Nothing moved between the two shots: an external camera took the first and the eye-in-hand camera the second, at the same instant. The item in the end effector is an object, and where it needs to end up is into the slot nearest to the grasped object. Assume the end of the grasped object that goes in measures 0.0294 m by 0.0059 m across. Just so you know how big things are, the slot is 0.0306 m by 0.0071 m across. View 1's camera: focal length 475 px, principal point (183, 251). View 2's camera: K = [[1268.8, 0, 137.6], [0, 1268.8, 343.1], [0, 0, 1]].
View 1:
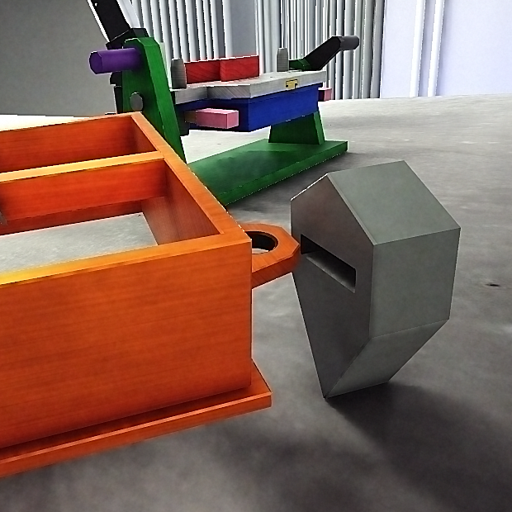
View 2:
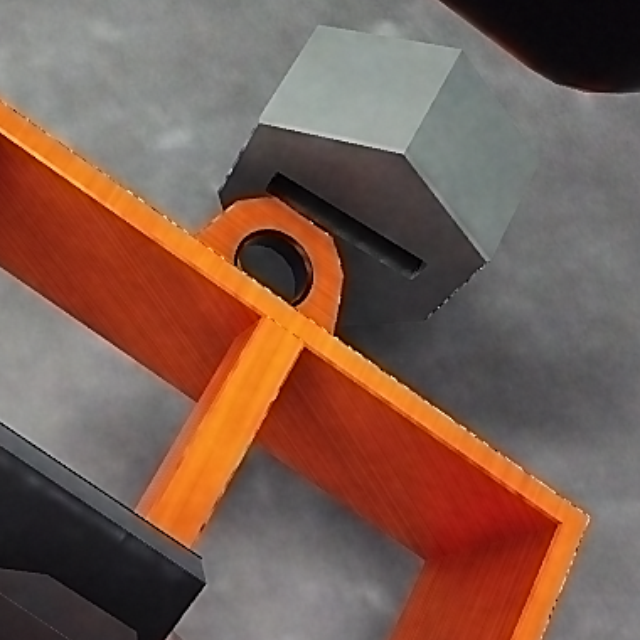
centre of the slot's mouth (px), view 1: (325, 260)
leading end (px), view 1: (290, 243)
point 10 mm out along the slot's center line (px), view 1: (293, 267)
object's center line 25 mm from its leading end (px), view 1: (211, 258)
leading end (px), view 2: (297, 222)
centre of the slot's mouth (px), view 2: (345, 226)
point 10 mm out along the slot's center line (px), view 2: (321, 269)
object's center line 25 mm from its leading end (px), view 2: (231, 335)
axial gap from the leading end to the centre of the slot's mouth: 7 mm
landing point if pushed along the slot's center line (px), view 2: (315, 192)
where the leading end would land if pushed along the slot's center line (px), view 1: (312, 239)
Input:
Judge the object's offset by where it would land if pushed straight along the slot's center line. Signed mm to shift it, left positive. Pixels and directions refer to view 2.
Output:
-7 mm
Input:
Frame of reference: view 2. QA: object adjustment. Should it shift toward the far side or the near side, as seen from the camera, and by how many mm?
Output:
Far side, 5 mm
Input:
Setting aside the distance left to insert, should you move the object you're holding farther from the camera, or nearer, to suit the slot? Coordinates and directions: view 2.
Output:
Farther
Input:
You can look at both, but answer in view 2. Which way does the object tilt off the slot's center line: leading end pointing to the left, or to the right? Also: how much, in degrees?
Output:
0°
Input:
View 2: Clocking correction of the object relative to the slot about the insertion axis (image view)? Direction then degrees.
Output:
CCW 7 deg
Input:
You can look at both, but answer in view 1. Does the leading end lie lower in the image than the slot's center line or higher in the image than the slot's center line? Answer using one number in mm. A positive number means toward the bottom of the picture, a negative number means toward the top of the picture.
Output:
-7
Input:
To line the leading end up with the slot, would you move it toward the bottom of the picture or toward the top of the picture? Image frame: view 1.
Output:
down
